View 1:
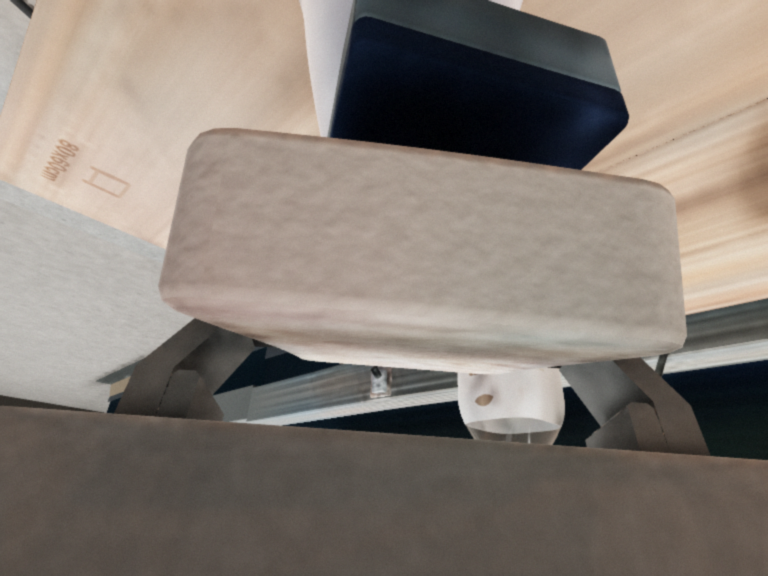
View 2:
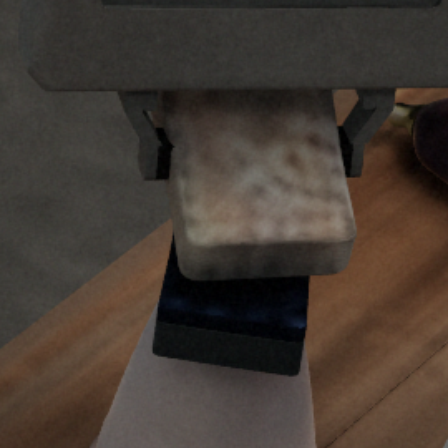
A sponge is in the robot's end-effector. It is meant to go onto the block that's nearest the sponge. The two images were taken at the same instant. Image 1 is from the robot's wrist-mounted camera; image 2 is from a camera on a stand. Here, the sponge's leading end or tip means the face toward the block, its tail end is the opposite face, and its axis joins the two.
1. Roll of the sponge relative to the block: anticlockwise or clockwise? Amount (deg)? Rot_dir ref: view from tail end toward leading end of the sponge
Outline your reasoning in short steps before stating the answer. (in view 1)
Across its leading end, its midline runs from [277, 251] to [557, 271]
Matched to the block, that would run from [273, 239] to [540, 280]
So it's rolled about 14° anticlockwise
Final answer: 14° anticlockwise

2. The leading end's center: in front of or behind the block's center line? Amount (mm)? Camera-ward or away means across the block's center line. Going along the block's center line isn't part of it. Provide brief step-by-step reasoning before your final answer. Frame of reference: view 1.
View 1: leading end at [416, 261], block at [402, 246]
View 2: leading end at [247, 171], block at [243, 226]
Let g be the gap along the axis, d the offset away from view 1's camera, and s the offset to the right in view 1
s ≈ 4.3 mm
In view 1 it looks 3.8 mm out along the axis: 0.84 g + 0.54 d - 0.01 s = 3.8
In view 2 it looks 23.5 mm out along the axis: 0.79 g - 0.58 d + 0.19 s = 23.5
Solving: g = 15.8 mm, d = -17.5 mm
Final answer: 17.5 mm in front

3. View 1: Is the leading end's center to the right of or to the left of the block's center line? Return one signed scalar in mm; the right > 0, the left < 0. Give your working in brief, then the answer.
Leading end at [416, 261], block at [402, 246]
Gap along the axis ≈ 15.9 mm
Pushed straight on, it lands at [417, 213]
Its miss has a component of 14.4 px to the right
Scale that way ≈ 3.32 px/mm
Offset = 14.4 / 3.32 = 4.3 mm
Final answer: 4.3

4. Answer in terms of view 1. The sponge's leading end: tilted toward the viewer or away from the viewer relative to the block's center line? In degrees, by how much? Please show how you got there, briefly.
If it were straight, the sponge would be seen about 59° from end-on
It's seen about 73° from end-on
Its tail end leans 73 - 59 = 14° away from the viewer, so its leading end points toward the viewer
Final answer: 14° toward
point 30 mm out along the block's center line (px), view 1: [398, 334]
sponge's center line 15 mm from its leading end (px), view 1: [413, 316]
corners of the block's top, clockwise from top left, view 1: [344, 31], [637, 119], [424, 329], [288, 308]
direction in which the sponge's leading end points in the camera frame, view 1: [0.08, -0.97, 0.23]
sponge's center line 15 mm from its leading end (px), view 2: [252, 149]
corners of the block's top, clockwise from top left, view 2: [182, 128], [324, 148], [306, 328], [157, 308]
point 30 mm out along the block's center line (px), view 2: [251, 170]
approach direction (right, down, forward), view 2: [-0.15, 0.76, 0.63]
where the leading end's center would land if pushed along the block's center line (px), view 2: [243, 200]

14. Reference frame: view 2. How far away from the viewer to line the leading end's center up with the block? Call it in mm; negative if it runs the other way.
-18.0

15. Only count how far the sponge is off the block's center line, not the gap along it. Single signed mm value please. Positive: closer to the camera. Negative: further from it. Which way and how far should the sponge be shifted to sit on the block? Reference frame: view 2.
18.0
